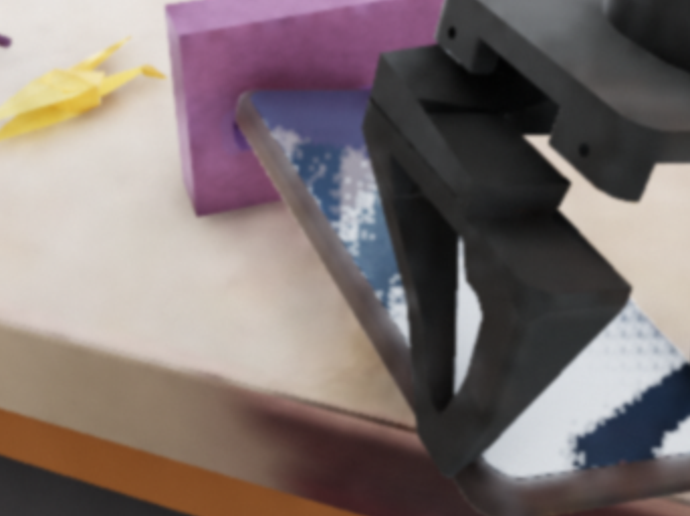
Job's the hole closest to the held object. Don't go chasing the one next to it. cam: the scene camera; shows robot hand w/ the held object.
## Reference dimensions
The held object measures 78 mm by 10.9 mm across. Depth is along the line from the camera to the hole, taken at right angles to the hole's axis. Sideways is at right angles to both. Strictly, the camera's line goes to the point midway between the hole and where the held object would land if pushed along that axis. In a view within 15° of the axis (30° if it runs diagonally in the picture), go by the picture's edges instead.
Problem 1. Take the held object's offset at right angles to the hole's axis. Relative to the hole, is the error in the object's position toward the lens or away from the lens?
Toward the lens

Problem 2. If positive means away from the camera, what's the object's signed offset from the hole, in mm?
-10.7 mm

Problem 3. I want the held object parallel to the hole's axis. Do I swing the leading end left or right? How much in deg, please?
right, 3 degrees

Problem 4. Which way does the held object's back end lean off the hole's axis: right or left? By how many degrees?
right, 3 degrees

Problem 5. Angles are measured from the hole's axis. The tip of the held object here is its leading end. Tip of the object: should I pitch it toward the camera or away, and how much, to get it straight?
Away, 3°

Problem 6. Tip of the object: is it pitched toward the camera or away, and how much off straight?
Toward, 3°

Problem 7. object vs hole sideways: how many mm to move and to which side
1.6 mm, right

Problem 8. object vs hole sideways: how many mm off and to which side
1.6 mm, left

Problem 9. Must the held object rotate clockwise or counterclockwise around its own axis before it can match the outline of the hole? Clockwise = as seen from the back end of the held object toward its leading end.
counterclockwise

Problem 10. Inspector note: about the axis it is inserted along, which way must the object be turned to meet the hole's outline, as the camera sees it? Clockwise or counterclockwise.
counterclockwise
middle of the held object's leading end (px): (336, 99)
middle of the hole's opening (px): (349, 110)
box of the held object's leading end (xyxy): [239, 86, 426, 111]
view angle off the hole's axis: 37 degrees
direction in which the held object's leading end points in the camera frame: [-0.32, -0.55, 0.77]
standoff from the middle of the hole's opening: 4.8 mm
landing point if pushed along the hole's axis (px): (331, 92)
